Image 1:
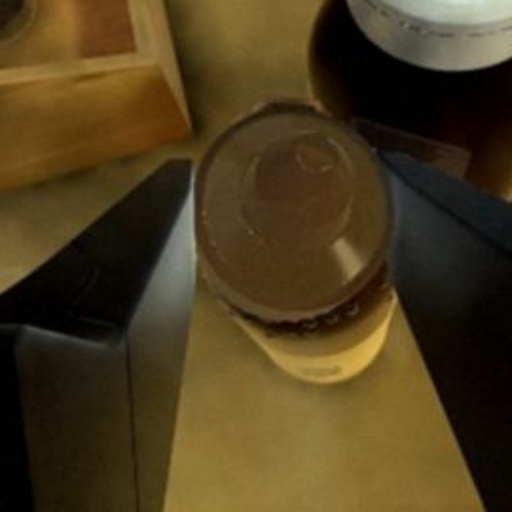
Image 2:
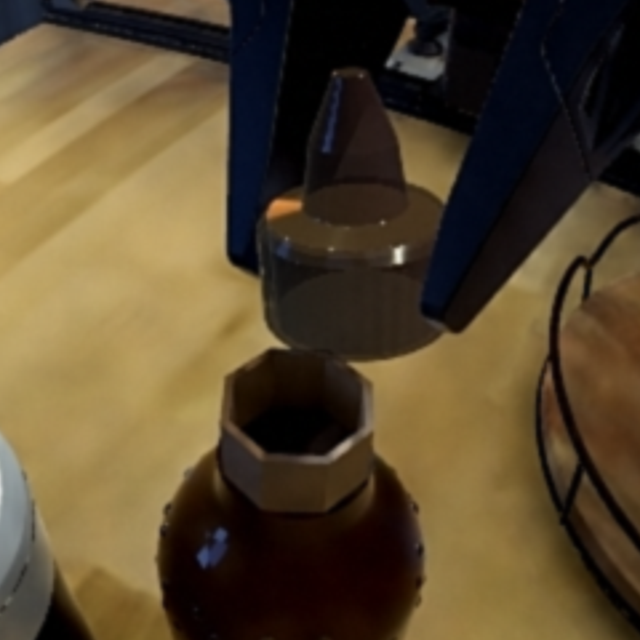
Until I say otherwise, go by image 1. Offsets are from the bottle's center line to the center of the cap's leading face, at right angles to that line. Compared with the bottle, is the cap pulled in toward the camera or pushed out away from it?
Pulled in
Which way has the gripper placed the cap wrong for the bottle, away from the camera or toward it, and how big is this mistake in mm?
Toward the camera, 16 mm.
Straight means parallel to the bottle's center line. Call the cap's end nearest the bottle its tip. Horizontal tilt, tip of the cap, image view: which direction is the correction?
Right
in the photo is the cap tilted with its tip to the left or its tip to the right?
left
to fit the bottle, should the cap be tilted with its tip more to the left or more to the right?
right
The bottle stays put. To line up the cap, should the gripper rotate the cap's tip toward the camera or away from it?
Rotate the tip 8° toward the camera.
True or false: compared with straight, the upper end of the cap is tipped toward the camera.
True
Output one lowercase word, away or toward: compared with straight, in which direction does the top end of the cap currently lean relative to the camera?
toward
